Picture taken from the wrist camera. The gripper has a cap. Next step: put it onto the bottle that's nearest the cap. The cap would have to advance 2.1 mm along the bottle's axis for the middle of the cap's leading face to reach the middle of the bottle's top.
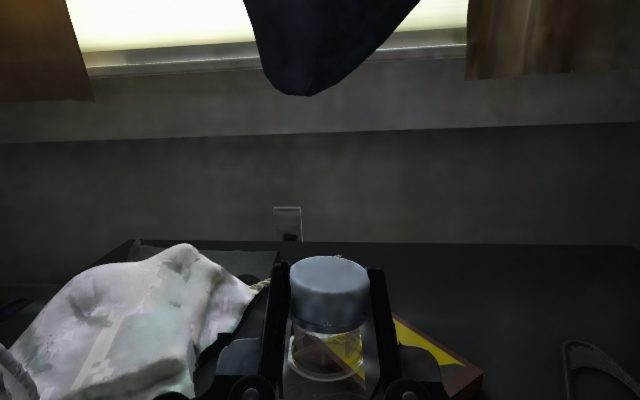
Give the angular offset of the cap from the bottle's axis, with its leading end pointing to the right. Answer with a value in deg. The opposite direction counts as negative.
-5.8
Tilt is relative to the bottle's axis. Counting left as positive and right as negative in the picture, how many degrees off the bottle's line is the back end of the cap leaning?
-5.8°
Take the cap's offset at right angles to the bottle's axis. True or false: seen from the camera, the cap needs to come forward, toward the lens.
True
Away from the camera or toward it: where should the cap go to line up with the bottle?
Toward it
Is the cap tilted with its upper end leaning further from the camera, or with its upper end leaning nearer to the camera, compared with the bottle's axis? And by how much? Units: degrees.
Further, 1.2 deg
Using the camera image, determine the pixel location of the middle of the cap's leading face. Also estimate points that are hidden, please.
[326, 308]
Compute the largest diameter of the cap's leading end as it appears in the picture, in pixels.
82 px
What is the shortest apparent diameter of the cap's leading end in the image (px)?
46 px
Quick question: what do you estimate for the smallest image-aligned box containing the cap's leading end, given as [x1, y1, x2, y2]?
[285, 287, 367, 334]
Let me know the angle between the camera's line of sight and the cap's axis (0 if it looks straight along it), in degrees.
57.3 deg
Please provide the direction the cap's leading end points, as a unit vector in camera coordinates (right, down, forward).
[-0.06, 0.96, 0.28]
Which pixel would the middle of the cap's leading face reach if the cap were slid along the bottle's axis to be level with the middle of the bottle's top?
[326, 314]
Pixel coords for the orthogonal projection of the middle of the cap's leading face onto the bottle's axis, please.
[325, 311]
